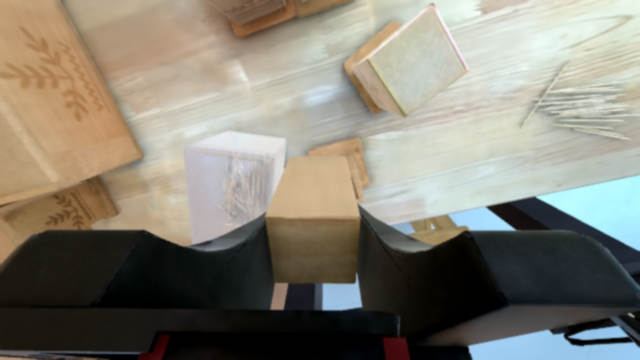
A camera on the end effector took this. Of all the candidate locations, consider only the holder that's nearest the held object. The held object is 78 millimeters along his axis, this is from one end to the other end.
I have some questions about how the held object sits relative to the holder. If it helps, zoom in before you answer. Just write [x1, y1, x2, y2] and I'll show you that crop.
[250, 100, 410, 260]
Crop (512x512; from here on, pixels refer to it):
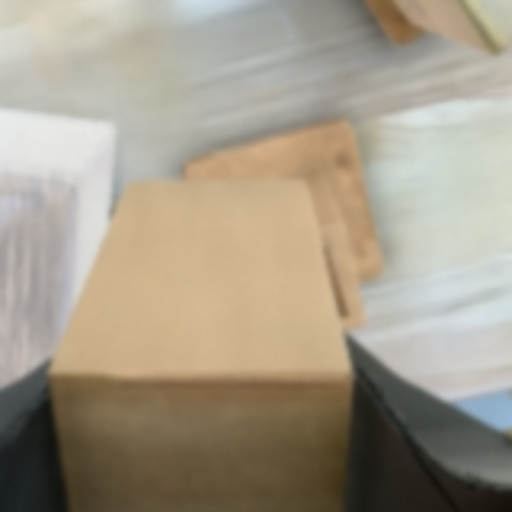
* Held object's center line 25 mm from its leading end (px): [215, 313]
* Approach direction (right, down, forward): [0.02, -0.38, 0.93]
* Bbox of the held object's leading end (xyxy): [125, 178, 307, 336]
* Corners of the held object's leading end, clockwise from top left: [125, 180], [307, 178], [302, 335], [137, 336]
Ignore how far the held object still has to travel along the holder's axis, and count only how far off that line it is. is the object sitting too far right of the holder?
no
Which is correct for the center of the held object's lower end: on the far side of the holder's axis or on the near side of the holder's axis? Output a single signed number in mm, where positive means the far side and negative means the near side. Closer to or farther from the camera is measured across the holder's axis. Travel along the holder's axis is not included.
-12.7
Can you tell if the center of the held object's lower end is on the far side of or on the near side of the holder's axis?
Near side
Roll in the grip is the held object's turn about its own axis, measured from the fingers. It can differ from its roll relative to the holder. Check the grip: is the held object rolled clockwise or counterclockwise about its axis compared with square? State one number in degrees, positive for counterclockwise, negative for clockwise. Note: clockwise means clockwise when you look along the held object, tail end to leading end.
1
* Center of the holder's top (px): [297, 290]
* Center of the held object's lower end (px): [218, 261]
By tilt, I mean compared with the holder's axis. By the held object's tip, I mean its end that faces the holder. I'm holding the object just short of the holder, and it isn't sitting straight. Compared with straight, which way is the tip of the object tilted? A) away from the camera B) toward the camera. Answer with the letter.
B
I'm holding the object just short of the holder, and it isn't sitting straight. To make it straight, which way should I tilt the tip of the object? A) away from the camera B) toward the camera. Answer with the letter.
A
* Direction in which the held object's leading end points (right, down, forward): [0.02, -0.43, 0.90]
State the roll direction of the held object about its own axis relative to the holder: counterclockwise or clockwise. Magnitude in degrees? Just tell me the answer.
15° clockwise
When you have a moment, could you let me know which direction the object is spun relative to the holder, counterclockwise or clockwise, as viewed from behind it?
Clockwise
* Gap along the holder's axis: 7.7 mm
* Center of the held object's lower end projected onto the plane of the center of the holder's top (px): [218, 250]
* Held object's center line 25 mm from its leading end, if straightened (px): [215, 307]
